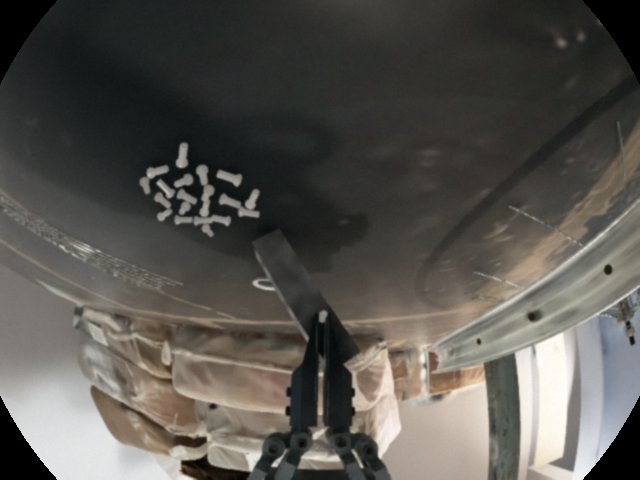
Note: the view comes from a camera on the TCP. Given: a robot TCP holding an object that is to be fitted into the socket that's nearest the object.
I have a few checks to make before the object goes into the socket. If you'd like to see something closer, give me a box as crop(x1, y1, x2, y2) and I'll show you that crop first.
crop(270, 270, 370, 370)
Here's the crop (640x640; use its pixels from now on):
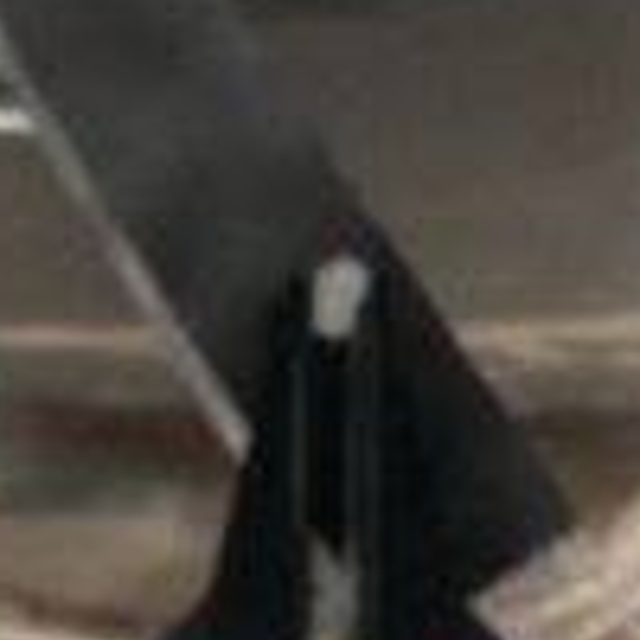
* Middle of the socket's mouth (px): [298, 323]
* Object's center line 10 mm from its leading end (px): [342, 285]
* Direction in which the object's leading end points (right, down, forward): [-0.09, 0.46, 0.88]

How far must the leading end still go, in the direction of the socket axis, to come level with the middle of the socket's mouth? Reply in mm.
Can't tell exactly when looking along the axis: probably 0 to 10 mm. A look from the side would help.
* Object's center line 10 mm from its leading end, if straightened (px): [345, 284]
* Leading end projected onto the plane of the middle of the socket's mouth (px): [326, 312]
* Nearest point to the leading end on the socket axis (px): [302, 316]

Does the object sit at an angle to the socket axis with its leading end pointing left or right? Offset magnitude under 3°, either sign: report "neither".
neither

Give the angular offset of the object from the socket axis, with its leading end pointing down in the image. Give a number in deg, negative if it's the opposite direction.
-1
